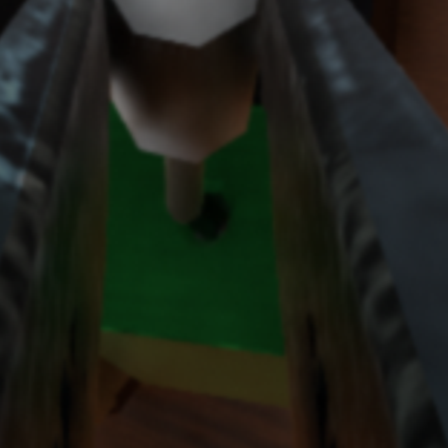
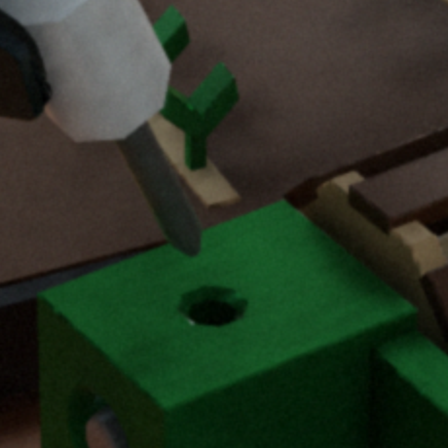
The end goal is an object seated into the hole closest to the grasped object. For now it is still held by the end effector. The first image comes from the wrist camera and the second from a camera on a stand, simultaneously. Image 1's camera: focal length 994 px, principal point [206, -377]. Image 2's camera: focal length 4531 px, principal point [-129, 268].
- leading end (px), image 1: [184, 216]
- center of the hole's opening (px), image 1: [205, 212]
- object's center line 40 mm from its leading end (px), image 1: [185, 49]
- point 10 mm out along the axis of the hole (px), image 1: [172, 181]
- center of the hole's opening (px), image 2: [212, 306]
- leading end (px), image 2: [194, 251]
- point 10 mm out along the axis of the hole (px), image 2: [212, 237]
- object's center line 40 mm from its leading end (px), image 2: [87, 49]
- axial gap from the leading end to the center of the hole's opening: 6.6 mm
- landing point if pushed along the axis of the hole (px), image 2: [194, 297]
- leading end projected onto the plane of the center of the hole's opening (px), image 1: [206, 236]

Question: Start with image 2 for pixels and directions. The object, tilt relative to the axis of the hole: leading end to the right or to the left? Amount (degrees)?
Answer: right, 17 deg

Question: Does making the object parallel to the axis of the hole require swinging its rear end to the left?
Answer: no

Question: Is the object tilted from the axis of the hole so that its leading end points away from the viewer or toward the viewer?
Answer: away

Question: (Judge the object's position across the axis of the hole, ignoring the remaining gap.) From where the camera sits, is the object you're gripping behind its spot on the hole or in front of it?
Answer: Behind

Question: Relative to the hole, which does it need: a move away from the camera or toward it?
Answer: toward

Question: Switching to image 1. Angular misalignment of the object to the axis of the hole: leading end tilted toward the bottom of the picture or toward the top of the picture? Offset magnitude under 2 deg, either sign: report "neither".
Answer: down
